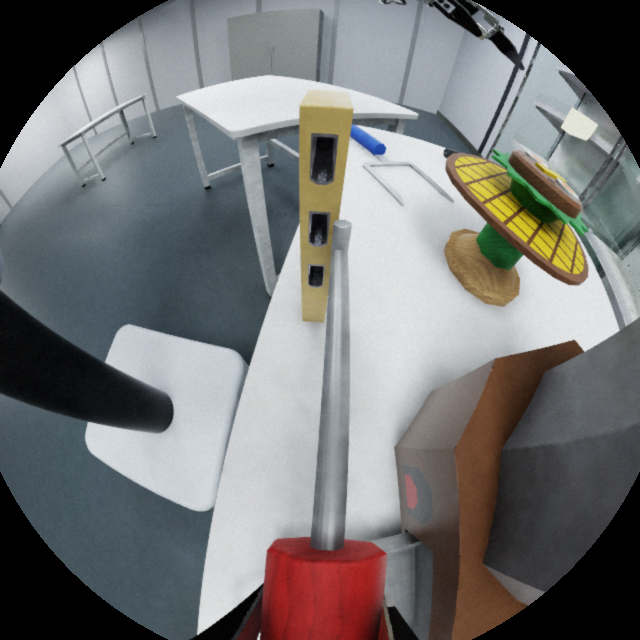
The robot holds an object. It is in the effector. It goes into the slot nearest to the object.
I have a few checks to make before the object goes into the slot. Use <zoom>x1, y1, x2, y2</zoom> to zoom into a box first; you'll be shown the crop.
<zoom>190, 150, 420, 380</zoom>
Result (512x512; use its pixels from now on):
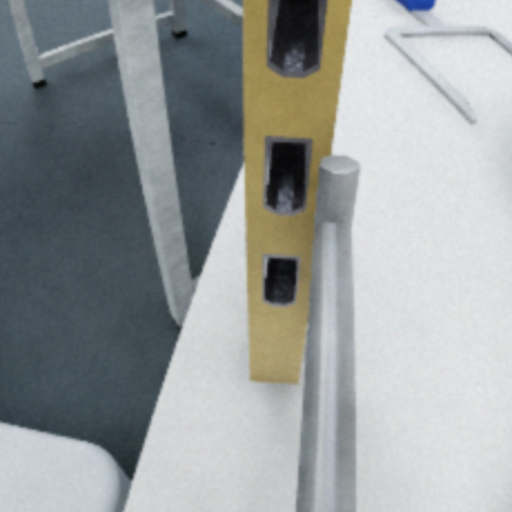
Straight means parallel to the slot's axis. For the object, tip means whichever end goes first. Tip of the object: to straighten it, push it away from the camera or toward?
Toward
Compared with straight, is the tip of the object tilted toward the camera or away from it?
The tip is tilted 12.2° away from the camera.
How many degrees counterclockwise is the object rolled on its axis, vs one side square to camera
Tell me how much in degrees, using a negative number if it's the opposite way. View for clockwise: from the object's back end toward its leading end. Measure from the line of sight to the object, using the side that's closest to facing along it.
-5.5
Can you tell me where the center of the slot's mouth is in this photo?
(286, 178)
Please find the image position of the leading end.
(335, 194)
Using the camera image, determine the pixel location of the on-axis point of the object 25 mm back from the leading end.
(334, 278)
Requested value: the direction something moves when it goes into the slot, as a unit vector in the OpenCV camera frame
[0.05, -0.89, 0.46]
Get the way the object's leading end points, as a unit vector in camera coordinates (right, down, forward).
[0.07, -0.77, 0.64]
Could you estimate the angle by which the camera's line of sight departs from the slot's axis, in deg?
41.6
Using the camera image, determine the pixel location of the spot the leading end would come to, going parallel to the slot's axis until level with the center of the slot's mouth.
(335, 178)
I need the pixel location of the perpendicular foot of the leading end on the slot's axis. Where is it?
(285, 194)
